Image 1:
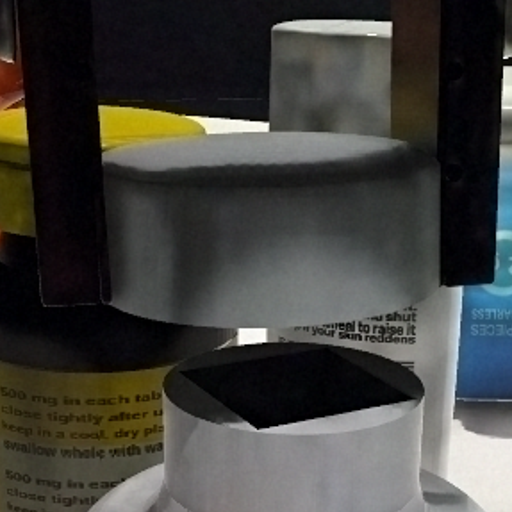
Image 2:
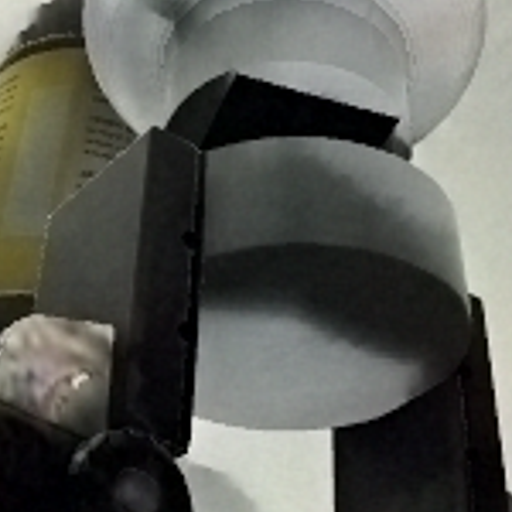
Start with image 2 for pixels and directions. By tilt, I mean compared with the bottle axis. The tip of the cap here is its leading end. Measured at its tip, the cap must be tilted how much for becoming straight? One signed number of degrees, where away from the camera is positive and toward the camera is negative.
+4°
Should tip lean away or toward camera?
away
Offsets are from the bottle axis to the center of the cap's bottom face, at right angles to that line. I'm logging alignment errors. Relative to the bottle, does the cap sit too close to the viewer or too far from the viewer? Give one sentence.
It sits too far from the viewer.
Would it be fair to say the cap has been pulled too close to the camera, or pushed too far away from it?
pushed
